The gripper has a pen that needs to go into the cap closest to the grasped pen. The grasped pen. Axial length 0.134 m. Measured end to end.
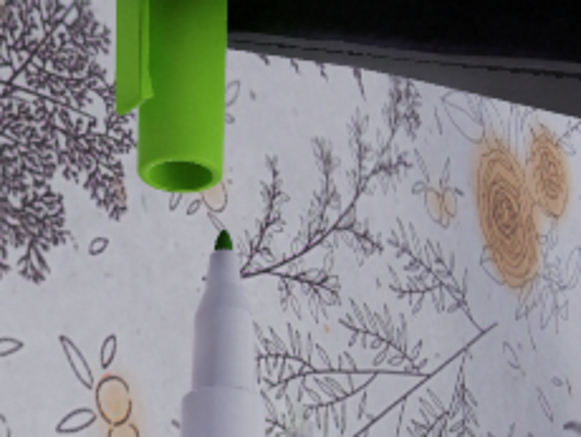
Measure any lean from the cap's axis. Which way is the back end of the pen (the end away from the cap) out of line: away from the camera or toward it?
Toward it

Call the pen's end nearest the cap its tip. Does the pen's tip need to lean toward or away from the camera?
It needs to lean toward the camera.

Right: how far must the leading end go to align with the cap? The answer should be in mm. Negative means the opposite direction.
-6

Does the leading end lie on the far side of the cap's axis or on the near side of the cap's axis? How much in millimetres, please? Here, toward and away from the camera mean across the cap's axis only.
0 mm
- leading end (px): x=224, y=230
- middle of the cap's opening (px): x=180, y=175
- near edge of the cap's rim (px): x=179, y=161
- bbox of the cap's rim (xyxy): [147, 161, 212, 188]
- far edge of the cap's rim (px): x=180, y=188
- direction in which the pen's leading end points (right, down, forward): [0.02, -0.93, 0.35]
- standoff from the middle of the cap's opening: 7 mm
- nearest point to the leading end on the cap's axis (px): x=178, y=229
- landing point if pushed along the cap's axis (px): x=224, y=176
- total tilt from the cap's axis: 7°
